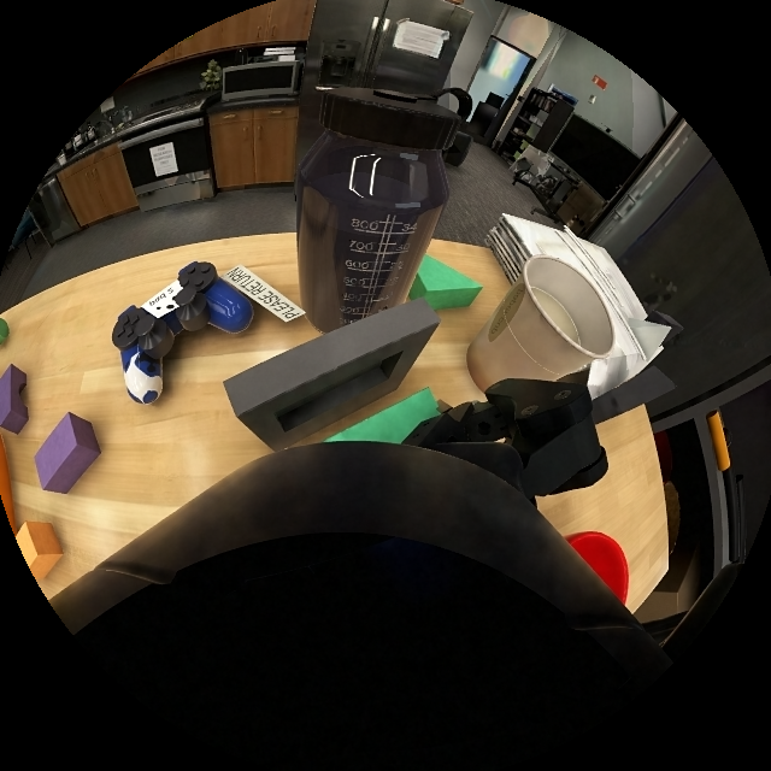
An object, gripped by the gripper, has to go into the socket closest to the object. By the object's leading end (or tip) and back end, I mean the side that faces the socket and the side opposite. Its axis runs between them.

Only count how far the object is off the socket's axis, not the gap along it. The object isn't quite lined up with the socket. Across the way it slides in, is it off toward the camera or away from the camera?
away

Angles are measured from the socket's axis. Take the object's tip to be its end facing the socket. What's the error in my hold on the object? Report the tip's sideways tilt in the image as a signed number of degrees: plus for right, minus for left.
5°

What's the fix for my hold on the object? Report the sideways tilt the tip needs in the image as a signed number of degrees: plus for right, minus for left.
-5°

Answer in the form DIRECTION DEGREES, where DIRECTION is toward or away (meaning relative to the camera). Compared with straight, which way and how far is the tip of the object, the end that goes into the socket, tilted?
toward 4

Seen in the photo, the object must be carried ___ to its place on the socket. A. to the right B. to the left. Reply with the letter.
B
